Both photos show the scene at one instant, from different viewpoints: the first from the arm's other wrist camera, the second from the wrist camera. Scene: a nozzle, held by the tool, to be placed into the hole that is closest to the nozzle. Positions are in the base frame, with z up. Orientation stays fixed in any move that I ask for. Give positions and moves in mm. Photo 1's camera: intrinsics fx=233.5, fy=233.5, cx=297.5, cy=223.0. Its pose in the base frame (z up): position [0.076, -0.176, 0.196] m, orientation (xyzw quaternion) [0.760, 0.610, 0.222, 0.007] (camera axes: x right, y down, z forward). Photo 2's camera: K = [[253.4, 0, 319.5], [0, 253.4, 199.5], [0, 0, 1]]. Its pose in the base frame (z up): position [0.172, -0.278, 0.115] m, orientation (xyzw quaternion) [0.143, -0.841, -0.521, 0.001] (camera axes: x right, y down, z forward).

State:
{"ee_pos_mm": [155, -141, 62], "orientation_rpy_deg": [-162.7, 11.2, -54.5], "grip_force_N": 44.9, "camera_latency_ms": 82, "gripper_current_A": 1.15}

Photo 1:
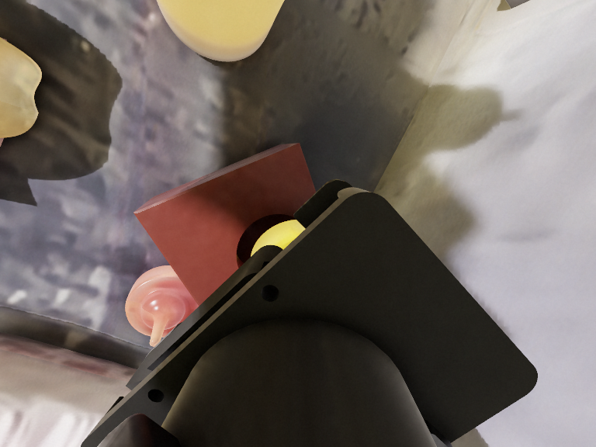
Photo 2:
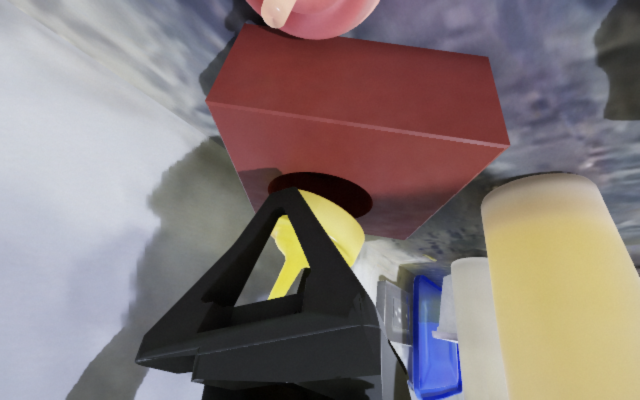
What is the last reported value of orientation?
[-162.7, 11.2, -54.5]
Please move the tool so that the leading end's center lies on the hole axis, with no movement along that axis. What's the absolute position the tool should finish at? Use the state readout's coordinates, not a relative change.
[157, -148, 62]
